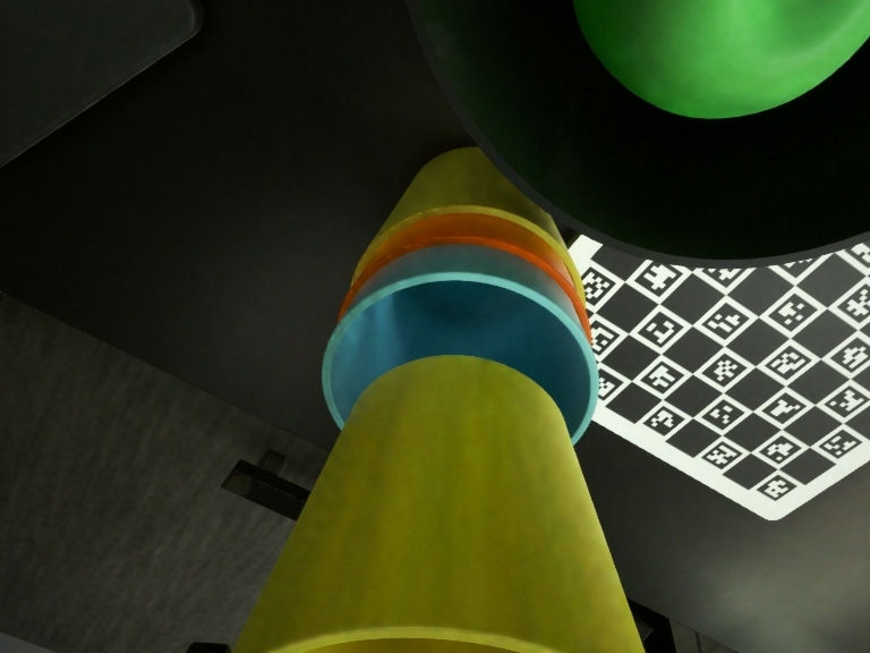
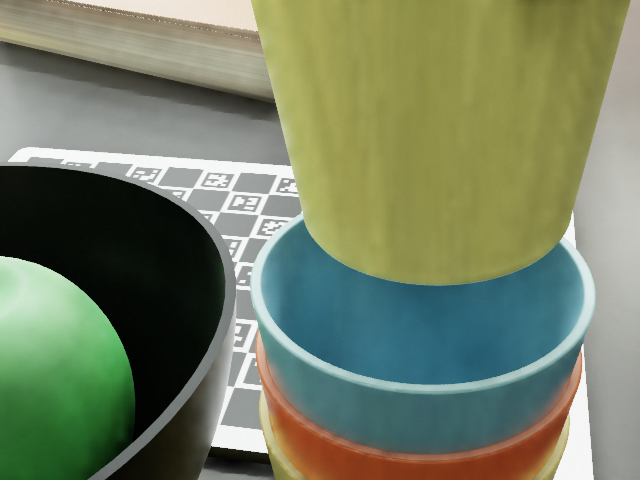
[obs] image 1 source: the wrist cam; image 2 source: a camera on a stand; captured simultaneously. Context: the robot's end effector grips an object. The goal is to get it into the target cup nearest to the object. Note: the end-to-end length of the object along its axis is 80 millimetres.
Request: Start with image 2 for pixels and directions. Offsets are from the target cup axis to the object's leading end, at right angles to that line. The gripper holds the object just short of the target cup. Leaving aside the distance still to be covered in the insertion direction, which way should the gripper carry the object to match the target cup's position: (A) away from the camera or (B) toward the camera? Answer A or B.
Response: B
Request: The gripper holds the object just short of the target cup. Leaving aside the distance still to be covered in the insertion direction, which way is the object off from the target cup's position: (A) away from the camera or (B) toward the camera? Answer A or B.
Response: A
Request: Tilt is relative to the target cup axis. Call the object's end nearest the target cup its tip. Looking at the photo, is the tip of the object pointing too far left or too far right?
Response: It's pointing too far right.
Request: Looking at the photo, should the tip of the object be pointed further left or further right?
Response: It should be pointed further left.
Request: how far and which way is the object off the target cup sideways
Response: 2.6 mm right
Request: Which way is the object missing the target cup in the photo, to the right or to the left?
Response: It's missing it to the right.
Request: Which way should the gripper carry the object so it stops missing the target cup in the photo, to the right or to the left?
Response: It should carry it to the left.
